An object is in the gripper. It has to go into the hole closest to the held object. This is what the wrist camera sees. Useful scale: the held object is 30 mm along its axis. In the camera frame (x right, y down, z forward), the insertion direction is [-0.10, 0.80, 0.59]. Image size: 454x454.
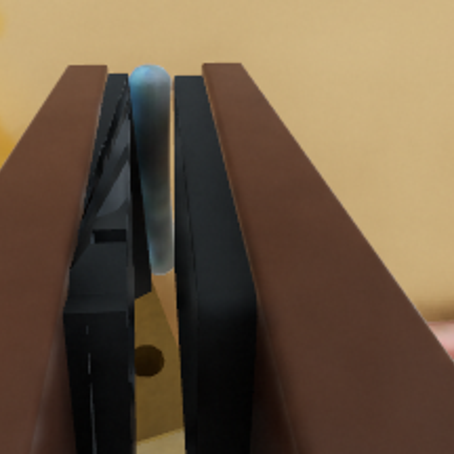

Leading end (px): (159, 267)
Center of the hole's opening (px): (146, 360)
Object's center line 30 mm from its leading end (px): (149, 69)
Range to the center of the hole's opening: 10.6 cm
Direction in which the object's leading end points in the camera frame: [0.02, 0.85, 0.53]
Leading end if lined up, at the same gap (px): (160, 257)
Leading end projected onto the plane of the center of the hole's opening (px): (145, 371)
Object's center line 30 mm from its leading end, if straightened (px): (185, 81)

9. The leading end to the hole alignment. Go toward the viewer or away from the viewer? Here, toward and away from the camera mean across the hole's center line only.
Away

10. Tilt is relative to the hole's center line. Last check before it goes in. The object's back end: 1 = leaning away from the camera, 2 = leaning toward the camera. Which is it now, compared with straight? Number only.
1

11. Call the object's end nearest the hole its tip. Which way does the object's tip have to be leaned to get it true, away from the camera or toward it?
Away

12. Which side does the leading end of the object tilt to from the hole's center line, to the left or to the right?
Right
